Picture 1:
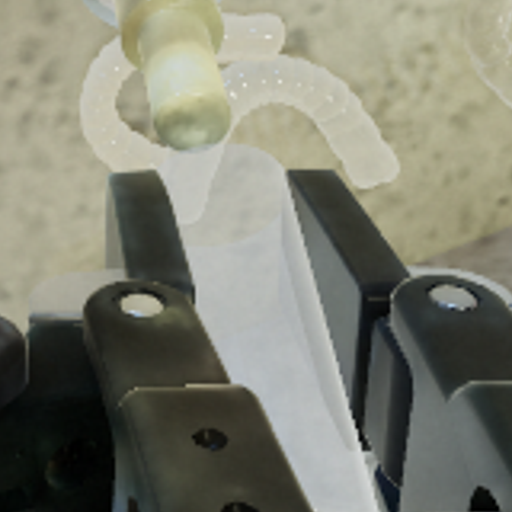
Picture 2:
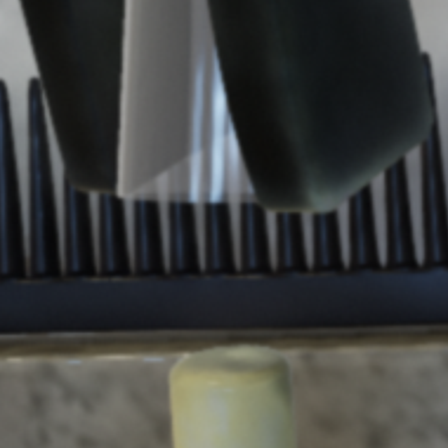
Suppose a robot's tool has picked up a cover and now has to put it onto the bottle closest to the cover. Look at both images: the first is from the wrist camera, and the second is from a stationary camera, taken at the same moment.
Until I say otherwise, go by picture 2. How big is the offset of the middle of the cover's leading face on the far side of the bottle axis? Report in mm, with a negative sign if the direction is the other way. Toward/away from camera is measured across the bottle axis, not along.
2
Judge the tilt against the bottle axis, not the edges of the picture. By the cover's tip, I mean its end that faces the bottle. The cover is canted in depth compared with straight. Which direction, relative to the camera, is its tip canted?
Toward the camera
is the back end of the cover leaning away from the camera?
yes
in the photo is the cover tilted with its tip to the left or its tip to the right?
left
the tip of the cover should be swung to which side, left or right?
right
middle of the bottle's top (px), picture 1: x=194, y=124
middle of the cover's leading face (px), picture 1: x=214, y=196
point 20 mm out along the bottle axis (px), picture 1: x=212, y=201
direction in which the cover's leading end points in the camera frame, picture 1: [-0.02, -0.63, 0.78]
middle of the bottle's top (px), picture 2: x=229, y=360
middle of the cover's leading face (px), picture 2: x=224, y=197
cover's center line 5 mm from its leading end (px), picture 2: x=225, y=147
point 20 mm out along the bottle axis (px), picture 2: x=215, y=161
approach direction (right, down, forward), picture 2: [0.06, 1.00, 0.08]
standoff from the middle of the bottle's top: 16 mm
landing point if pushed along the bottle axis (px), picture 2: x=235, y=352
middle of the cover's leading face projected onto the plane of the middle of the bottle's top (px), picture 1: x=199, y=136
